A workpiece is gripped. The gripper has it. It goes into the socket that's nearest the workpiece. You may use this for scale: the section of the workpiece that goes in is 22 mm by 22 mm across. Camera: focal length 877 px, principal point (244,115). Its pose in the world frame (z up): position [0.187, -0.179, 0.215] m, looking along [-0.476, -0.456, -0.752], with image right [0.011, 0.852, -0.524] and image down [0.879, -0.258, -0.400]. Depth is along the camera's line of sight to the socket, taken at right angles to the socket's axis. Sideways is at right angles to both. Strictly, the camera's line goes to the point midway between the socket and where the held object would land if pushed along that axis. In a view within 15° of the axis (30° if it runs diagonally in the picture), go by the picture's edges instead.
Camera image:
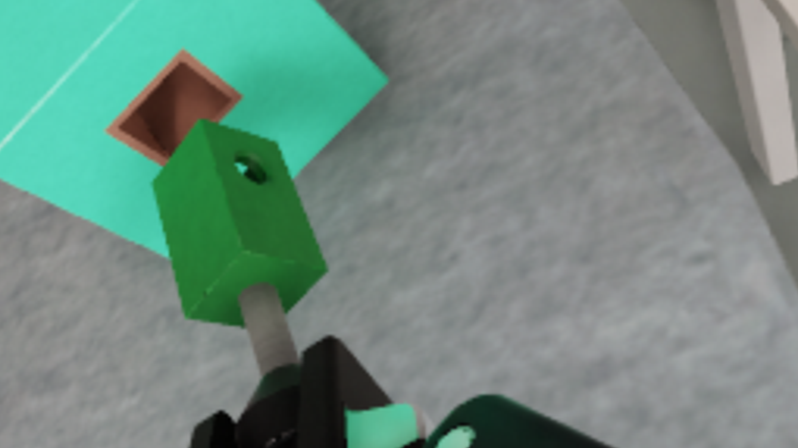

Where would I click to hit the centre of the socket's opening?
(176,113)
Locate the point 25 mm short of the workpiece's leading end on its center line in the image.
(241,245)
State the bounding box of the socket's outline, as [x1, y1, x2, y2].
[117, 60, 232, 161]
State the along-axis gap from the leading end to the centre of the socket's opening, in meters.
0.0214
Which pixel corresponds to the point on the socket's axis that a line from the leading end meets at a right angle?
(217,165)
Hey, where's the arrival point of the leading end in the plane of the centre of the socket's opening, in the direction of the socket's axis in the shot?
(173,109)
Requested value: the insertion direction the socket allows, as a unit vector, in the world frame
[-0.82, -0.57, 0.00]
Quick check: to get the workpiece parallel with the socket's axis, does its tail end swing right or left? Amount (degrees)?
15° right
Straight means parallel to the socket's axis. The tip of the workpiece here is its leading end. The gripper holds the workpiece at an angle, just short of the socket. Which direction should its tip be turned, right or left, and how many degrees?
Left, 15 degrees
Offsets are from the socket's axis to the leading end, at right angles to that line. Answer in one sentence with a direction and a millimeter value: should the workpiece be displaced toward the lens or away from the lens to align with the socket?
It should be displaced 1.8 mm away from the lens.
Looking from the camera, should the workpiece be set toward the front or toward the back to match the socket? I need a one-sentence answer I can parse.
It should be set toward the back.
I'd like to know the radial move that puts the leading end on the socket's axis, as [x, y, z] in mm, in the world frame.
[0.2, -0.3, -1.8]
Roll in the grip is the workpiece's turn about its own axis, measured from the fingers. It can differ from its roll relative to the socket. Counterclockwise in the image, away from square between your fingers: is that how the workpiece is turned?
Yes
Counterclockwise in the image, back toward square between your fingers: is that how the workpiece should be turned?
No
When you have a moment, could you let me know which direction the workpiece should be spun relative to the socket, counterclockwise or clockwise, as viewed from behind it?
Clockwise
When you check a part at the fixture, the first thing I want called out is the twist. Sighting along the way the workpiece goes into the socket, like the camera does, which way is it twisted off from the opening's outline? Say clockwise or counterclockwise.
counterclockwise
